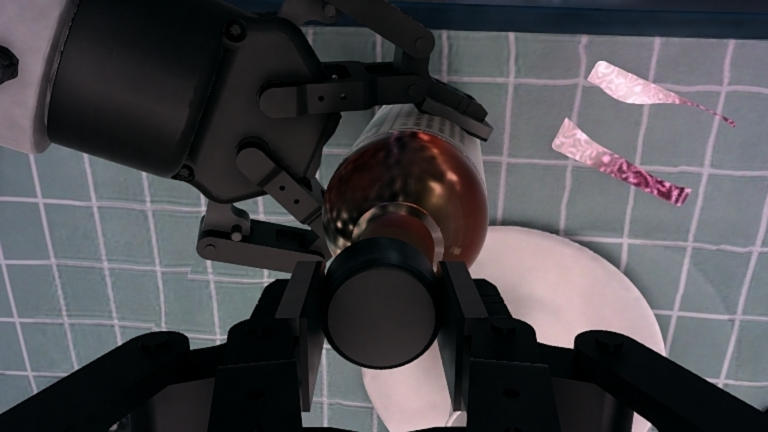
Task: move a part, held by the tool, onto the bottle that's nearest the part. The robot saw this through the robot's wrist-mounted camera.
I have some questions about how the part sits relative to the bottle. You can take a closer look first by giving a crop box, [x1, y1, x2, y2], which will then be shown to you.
[270, 150, 530, 410]
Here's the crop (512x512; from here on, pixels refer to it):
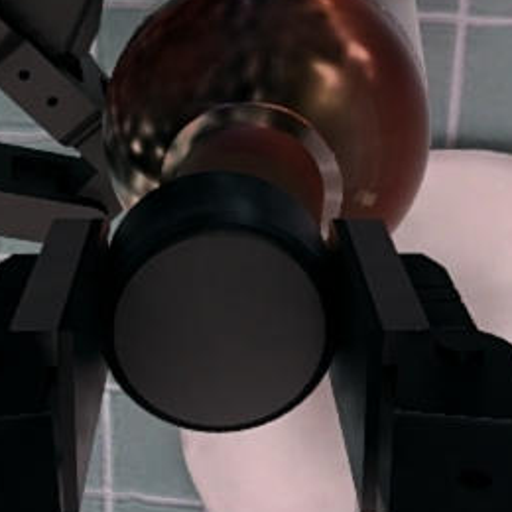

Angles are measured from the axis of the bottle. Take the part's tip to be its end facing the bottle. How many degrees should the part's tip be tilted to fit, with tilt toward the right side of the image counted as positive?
7°

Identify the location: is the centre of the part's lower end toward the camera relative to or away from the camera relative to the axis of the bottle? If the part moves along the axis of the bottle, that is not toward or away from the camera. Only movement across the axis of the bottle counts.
toward

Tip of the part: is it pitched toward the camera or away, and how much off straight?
Away, 3°

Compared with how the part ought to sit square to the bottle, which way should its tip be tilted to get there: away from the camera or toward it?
Toward it

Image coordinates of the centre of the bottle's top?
(241, 226)

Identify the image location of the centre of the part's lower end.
(217, 275)

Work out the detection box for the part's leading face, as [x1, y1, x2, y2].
[105, 170, 329, 374]

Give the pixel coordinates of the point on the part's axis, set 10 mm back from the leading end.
(218, 308)

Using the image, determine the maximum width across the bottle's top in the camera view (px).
159

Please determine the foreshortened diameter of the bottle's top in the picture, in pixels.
144

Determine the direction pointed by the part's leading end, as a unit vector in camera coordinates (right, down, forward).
[-0.02, -0.31, 0.95]

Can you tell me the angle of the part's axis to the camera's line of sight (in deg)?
25

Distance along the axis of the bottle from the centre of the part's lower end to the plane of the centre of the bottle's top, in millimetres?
25.0 mm

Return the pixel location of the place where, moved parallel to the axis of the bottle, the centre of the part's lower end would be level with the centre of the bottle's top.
(237, 203)

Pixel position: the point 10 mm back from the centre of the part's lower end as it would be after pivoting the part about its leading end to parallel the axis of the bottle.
(207, 310)

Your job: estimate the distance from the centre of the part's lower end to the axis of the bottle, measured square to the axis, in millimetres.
4.1
